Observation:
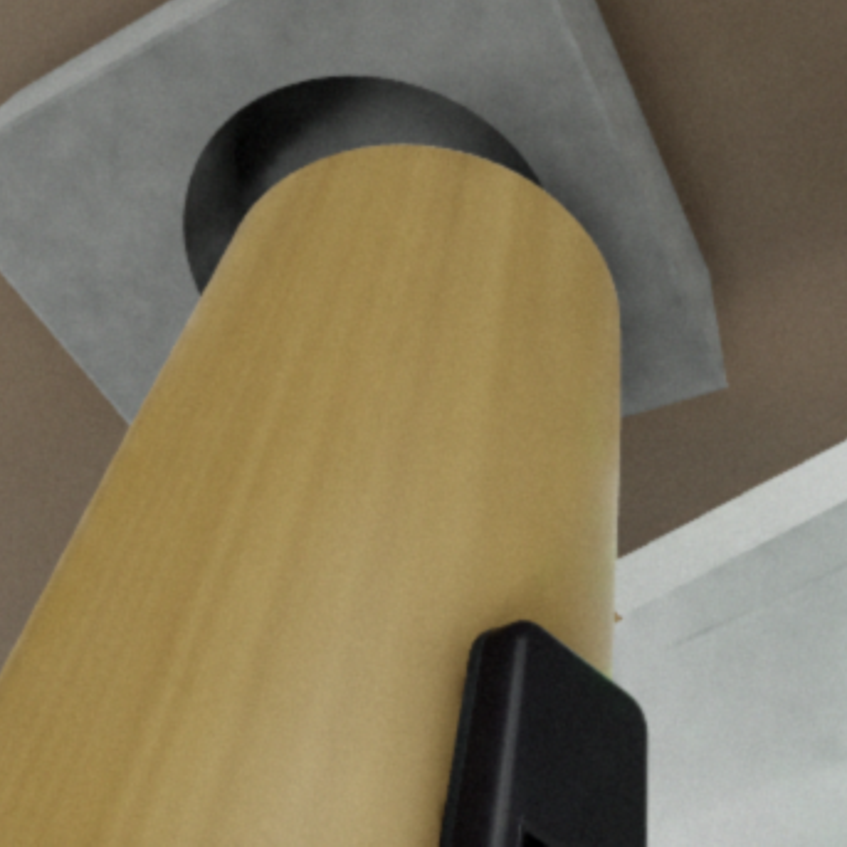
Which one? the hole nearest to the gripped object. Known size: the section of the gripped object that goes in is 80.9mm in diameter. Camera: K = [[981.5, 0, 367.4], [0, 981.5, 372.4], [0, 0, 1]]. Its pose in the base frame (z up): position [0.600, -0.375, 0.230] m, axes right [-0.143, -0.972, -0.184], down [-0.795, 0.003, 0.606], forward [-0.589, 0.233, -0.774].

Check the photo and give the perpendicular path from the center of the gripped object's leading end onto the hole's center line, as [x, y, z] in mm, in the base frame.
[4.2, 13.0, 0.0]

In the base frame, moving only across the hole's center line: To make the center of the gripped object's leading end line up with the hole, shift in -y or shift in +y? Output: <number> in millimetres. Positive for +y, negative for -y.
13.0

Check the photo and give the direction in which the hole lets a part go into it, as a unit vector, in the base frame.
[0.00, 0.00, -1.00]

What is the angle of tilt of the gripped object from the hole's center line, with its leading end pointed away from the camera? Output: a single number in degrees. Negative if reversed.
-3

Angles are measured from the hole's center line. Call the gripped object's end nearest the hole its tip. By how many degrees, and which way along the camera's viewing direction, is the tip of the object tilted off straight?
3° toward the camera

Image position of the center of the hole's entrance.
(366, 263)

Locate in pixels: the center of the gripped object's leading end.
(416, 317)

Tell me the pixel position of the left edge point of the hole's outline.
(181, 207)

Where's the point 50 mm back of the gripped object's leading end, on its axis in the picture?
(371, 498)

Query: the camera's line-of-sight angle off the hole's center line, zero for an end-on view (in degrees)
33°

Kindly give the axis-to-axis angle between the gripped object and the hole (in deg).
3°
